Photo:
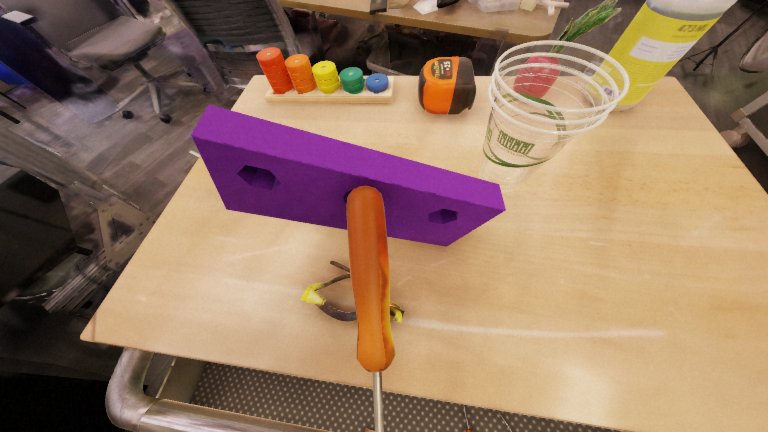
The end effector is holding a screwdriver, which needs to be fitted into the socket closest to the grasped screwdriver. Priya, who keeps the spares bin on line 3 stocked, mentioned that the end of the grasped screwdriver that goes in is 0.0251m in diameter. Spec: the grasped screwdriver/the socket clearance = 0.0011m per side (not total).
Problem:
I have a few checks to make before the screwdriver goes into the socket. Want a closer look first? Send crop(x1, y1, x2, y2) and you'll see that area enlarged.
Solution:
crop(240, 120, 480, 360)
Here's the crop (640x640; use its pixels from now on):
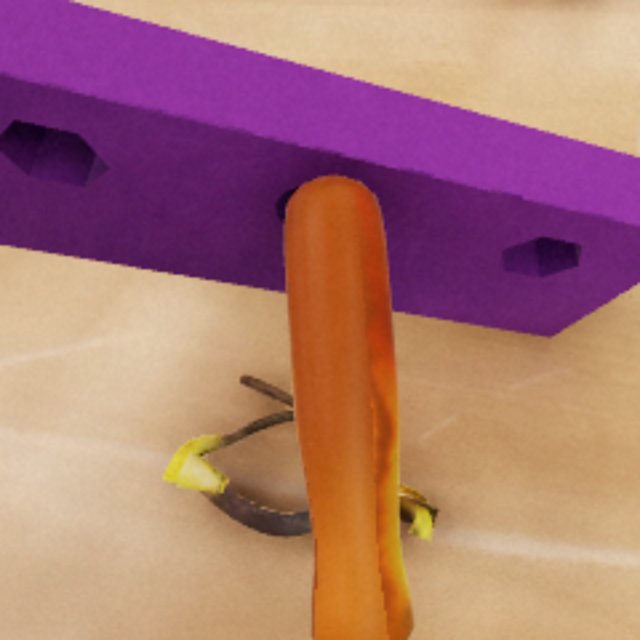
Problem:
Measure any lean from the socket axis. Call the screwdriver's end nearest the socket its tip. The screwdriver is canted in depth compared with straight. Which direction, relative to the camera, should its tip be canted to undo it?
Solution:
Away from the camera
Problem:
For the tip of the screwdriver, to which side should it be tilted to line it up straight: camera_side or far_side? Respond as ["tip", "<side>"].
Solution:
["tip", "far_side"]
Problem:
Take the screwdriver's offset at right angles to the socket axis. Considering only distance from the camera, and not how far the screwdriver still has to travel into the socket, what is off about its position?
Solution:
It is too close to the camera
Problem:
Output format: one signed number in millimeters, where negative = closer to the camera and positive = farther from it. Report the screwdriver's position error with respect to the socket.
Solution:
-18.6
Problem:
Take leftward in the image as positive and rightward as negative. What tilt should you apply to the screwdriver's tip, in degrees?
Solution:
-7.6°
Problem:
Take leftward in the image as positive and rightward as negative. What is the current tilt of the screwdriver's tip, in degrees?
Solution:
7.6°
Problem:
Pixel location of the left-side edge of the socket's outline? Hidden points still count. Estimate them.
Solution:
(274, 208)
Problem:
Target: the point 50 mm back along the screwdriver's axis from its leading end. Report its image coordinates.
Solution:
(343, 380)
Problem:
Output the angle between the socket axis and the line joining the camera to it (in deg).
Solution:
57.4°
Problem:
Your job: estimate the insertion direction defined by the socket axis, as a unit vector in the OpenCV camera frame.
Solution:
[0.03, -0.87, 0.49]
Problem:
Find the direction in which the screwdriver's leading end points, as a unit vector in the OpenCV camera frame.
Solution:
[-0.07, -0.98, 0.21]
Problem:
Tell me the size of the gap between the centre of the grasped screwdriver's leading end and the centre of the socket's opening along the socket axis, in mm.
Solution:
1.9 mm
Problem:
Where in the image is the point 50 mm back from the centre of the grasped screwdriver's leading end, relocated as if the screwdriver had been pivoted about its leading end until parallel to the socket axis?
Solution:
(316, 369)
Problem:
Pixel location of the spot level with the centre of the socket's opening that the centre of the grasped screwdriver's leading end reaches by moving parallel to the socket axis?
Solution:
(332, 174)
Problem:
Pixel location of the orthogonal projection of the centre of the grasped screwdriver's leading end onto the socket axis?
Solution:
(323, 218)
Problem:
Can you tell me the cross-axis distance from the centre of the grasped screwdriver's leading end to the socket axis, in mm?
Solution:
18.6 mm
